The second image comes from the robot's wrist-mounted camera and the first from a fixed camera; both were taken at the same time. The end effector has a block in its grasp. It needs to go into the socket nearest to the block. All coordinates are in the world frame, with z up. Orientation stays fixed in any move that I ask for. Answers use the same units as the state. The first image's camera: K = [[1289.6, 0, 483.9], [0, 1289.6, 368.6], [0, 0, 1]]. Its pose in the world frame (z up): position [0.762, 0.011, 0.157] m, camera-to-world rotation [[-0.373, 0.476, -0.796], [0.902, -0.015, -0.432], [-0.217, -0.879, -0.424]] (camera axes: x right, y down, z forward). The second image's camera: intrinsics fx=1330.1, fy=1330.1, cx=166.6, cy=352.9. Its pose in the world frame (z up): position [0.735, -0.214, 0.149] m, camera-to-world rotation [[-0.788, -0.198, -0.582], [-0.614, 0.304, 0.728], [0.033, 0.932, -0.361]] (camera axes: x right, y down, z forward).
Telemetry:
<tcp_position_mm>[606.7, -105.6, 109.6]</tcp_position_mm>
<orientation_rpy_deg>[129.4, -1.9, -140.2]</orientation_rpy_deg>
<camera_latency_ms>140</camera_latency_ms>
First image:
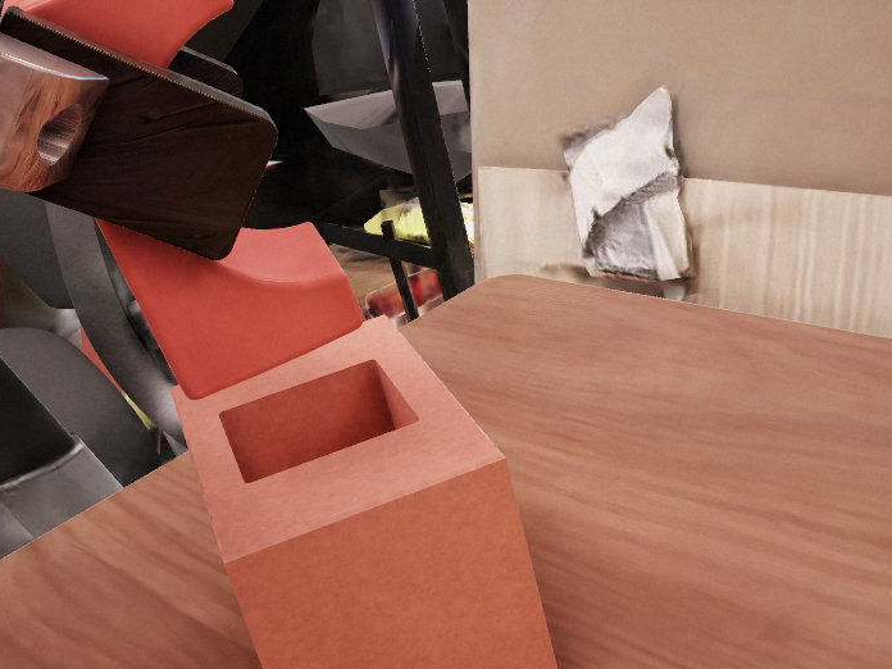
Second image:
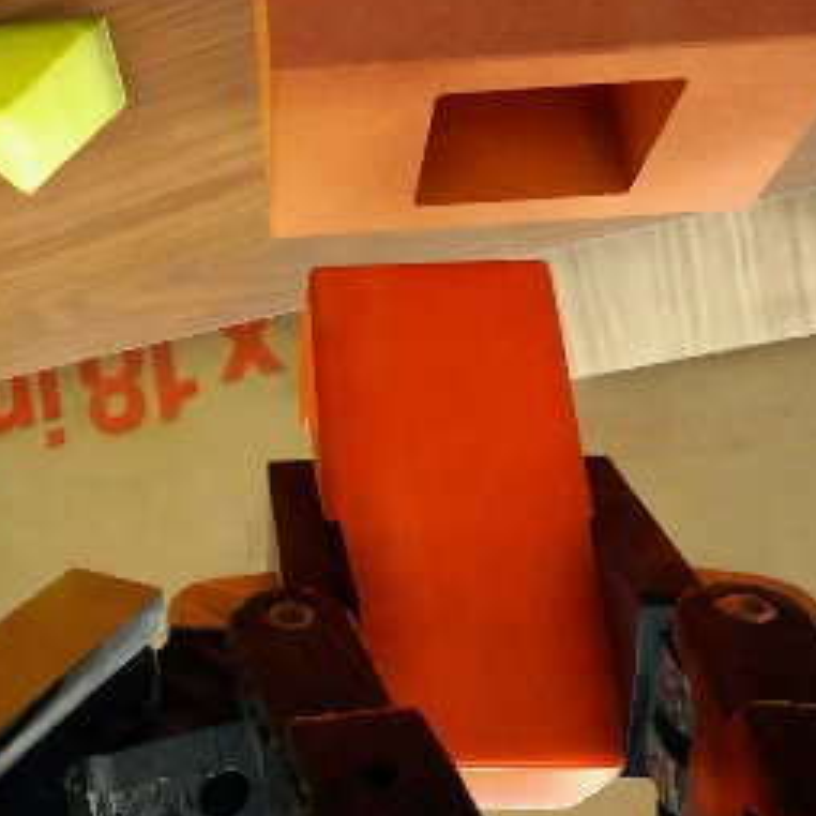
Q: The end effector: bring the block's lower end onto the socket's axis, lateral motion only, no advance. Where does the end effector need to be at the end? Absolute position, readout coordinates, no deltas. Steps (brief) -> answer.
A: Now at [606.7, -105.6, 109.6]
Move by [-18.8, -10.1, 0.0]
x: 606.7 - 18.8 = 587.9
y: -105.6 - 10.1 = -115.7
z: 109.6 + 0.0 = 109.6
=> [587.9, -115.7, 109.6]
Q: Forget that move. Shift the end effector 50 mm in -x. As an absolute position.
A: [556.7, -105.6, 109.6]
